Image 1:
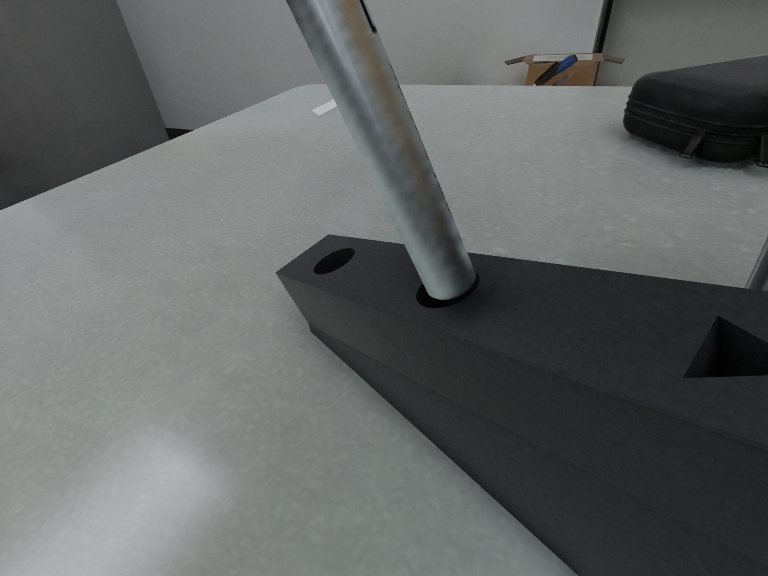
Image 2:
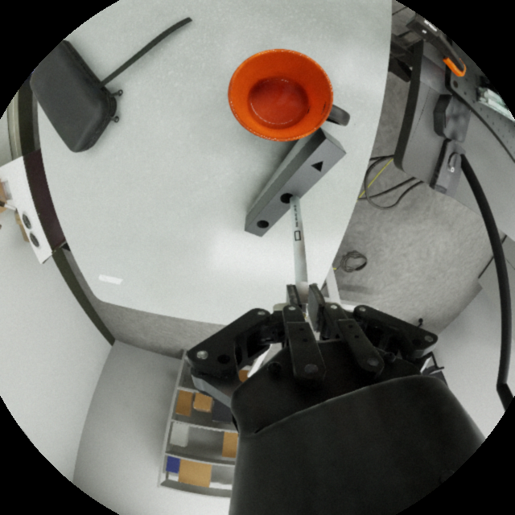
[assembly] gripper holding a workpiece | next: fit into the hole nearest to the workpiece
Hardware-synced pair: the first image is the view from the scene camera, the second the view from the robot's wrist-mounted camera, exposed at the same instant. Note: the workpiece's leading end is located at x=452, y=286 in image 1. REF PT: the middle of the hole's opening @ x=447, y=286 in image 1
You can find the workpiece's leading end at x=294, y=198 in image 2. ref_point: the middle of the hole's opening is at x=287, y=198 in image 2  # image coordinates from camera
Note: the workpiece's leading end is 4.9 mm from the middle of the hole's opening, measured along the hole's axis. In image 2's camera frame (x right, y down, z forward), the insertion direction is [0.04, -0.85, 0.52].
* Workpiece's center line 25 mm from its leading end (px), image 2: x=296, y=215
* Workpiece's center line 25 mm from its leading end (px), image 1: x=405, y=180
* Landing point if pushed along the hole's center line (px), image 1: x=459, y=303
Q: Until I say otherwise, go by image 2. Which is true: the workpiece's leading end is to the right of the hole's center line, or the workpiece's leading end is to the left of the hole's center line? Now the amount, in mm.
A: Right, 8.1 mm
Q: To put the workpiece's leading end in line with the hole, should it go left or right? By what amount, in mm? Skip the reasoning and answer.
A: Left, 8.1 mm
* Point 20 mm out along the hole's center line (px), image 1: x=417, y=213
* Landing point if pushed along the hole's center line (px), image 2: x=294, y=195
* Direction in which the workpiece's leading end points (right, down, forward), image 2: [0.04, -0.87, 0.49]
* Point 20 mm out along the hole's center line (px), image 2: x=288, y=210
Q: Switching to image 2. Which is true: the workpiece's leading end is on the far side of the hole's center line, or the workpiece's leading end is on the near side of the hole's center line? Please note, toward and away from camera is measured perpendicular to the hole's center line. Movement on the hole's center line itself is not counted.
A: Near side
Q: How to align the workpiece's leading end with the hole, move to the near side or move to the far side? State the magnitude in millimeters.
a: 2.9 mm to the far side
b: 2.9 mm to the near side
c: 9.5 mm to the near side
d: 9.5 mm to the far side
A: a
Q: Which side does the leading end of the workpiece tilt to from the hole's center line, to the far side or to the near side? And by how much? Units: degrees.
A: Near side, 2°
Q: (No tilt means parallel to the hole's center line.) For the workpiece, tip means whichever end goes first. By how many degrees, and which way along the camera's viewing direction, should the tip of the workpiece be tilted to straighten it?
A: 2° away from the camera
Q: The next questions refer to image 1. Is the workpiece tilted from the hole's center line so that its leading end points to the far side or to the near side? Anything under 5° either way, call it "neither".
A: neither
